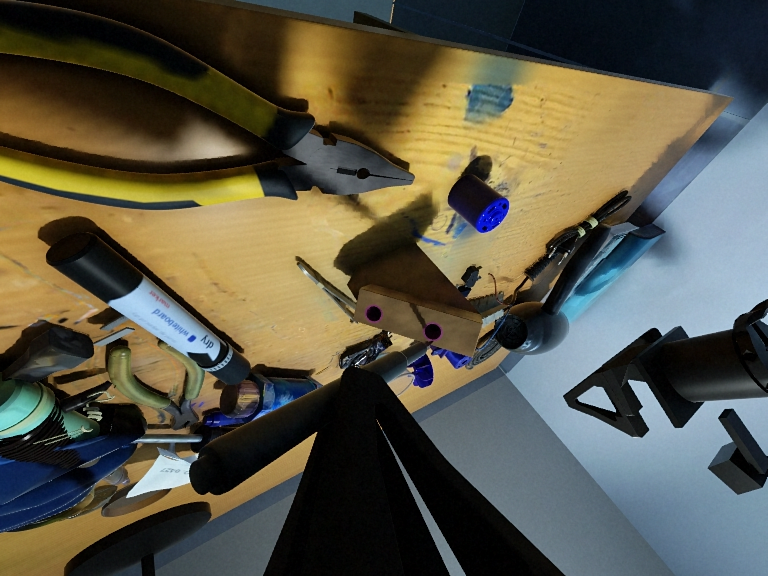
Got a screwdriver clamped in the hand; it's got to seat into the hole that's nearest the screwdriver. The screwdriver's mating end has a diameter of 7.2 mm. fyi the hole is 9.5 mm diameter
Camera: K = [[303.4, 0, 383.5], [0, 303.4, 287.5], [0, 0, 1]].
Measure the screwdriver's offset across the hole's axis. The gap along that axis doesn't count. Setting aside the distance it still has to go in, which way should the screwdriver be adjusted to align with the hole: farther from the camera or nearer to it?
Nearer

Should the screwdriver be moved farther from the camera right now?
No

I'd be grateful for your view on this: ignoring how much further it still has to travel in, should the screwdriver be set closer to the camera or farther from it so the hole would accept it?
closer

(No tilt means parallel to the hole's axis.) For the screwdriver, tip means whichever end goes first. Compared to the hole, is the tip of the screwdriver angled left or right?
Right.
